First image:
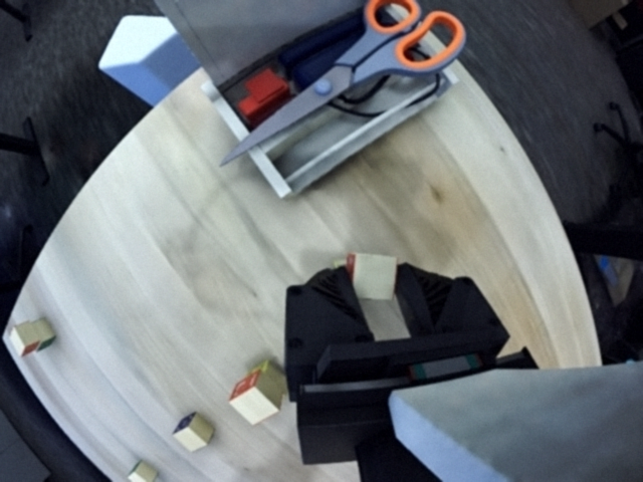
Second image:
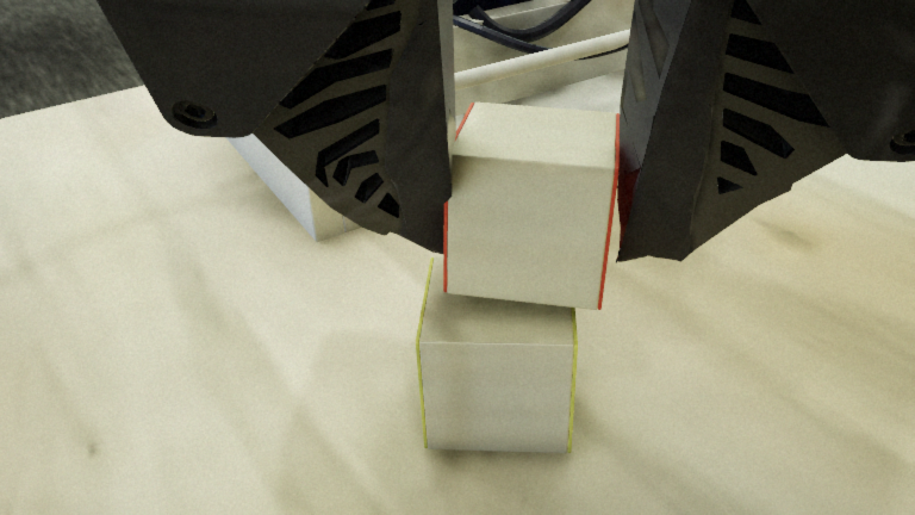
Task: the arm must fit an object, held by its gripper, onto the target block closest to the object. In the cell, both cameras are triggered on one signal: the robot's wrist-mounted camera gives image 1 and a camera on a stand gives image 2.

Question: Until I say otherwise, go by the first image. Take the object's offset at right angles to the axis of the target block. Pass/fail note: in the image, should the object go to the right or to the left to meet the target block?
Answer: To the left

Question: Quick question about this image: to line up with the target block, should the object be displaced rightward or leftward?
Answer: It should be displaced leftward.

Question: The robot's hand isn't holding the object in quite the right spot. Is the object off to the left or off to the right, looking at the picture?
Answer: It's off to the right.

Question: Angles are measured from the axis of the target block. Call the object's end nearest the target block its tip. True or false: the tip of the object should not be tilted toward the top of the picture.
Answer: False

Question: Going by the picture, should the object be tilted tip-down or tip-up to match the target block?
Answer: tip-up

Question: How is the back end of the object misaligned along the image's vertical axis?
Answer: Tilted up

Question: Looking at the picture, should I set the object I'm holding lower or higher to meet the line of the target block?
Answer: lower

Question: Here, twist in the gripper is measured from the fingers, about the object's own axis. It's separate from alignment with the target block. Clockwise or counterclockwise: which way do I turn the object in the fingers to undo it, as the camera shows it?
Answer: counterclockwise

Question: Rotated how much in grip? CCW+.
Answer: -6°

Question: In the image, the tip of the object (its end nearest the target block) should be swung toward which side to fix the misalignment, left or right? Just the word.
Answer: right

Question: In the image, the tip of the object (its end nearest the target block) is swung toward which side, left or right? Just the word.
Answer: left

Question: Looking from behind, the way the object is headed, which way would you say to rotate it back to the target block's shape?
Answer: Counterclockwise.

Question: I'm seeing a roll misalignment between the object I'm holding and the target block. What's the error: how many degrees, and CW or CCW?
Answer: 6° CW

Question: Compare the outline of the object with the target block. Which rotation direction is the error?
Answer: Clockwise
